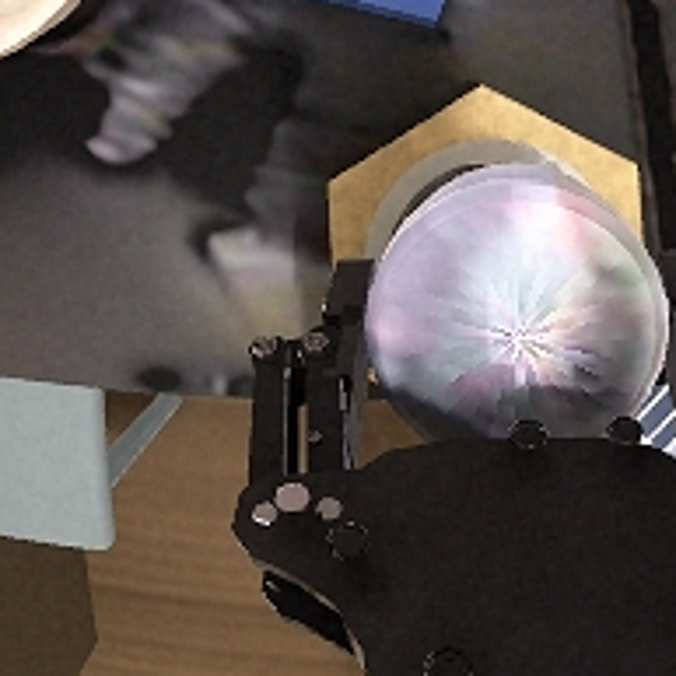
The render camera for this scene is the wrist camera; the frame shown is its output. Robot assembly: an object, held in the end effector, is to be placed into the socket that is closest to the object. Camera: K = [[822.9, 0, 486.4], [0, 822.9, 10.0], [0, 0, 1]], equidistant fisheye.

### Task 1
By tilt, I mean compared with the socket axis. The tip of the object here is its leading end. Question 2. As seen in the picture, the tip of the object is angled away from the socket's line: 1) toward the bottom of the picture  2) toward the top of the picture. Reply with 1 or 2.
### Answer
2
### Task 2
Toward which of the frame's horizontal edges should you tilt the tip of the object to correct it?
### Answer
Toward the bottom edge
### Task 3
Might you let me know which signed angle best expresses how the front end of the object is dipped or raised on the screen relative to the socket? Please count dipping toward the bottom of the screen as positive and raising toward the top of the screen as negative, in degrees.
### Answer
-6.6°
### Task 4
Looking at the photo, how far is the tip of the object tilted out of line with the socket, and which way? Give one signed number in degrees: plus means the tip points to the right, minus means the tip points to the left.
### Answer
10.2°
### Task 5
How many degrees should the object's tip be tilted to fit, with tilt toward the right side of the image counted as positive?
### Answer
-10.2°
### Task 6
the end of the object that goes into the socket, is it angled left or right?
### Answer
right
